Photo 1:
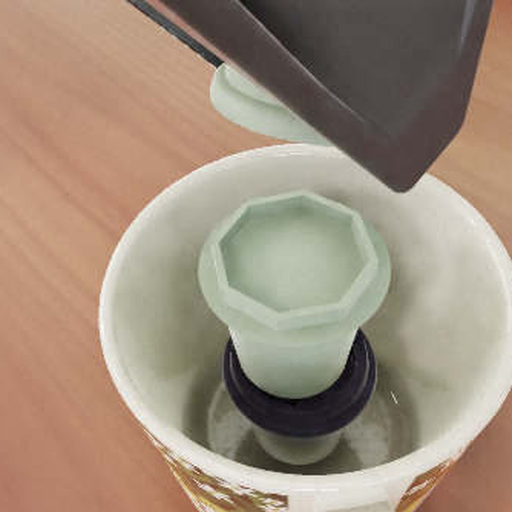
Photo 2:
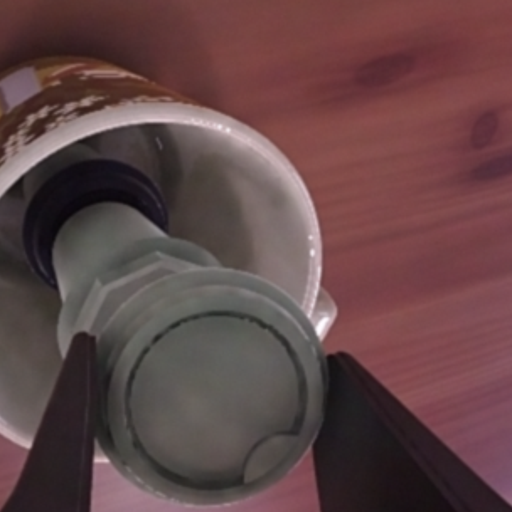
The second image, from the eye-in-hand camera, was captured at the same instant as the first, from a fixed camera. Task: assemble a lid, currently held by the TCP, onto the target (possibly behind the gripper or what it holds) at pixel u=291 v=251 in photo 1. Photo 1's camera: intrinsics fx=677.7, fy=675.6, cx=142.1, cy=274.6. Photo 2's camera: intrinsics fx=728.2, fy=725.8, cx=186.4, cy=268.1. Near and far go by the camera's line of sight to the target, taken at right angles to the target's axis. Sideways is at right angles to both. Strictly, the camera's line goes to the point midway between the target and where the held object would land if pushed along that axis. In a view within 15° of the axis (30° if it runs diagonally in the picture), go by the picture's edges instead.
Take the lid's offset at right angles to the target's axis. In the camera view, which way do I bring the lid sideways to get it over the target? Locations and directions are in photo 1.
To the left
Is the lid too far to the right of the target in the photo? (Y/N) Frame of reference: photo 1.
Y
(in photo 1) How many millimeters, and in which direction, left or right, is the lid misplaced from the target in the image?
5.2 mm, right
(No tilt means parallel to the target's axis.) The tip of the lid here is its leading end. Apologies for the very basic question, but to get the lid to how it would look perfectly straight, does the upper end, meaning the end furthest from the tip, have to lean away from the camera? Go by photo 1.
No
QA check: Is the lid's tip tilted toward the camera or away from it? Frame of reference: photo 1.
The tip is tilted 21° toward the camera.
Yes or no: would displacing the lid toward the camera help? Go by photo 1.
Yes
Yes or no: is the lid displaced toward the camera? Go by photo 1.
No
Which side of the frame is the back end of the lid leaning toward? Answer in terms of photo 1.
Right
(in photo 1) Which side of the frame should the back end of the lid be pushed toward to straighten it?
Left
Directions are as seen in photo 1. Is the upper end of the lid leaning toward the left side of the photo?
No
